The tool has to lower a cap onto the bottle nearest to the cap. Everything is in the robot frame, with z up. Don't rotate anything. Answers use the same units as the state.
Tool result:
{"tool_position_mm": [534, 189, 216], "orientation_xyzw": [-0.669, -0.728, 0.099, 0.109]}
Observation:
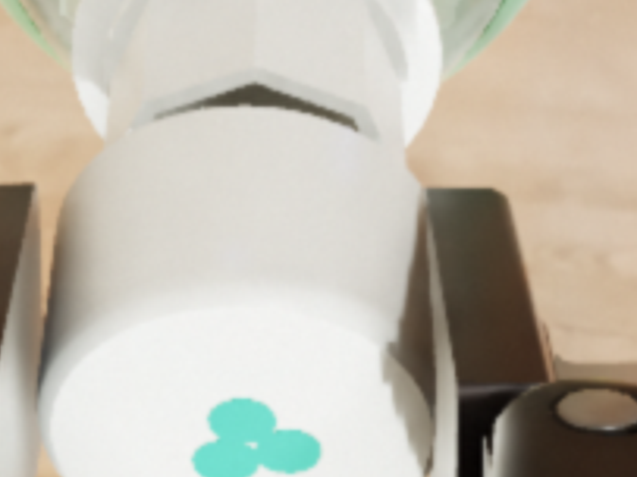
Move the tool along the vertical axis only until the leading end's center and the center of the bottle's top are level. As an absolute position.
[534, 189, 209]
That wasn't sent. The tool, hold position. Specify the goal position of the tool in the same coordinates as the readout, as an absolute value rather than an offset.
[534, 189, 216]
